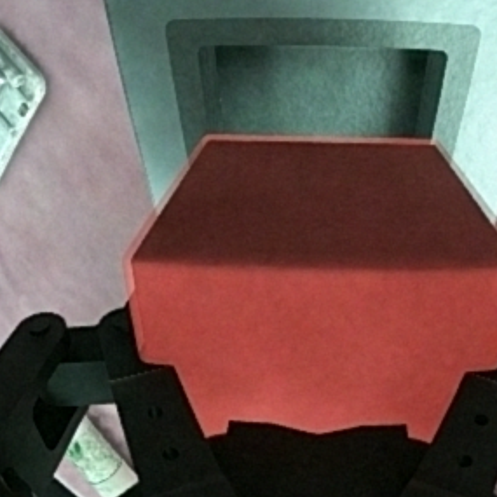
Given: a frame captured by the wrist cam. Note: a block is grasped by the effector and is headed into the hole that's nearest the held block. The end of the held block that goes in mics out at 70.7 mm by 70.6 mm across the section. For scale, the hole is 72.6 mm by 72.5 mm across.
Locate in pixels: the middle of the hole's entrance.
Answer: (320, 144)
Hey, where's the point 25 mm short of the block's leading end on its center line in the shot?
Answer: (318, 287)
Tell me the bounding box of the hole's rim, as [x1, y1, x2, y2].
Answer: [196, 45, 448, 221]
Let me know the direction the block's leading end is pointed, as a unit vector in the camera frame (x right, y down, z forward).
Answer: [0.07, -0.33, 0.94]
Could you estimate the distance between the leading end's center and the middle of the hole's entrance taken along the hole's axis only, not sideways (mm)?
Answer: 25.7
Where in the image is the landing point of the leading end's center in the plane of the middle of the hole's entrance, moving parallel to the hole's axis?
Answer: (319, 185)
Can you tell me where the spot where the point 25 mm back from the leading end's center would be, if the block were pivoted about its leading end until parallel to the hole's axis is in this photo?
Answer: (317, 311)
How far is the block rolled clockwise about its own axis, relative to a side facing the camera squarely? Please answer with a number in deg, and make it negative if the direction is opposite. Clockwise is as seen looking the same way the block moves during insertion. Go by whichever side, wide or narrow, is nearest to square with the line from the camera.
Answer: +1
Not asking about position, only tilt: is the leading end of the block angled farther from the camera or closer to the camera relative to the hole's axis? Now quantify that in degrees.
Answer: 22° farther
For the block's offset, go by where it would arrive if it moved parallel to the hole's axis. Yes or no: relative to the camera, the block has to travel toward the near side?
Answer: Yes
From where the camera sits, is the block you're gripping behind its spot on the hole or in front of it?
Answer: Behind
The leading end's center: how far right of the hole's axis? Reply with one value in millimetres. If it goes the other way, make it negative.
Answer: -0.1
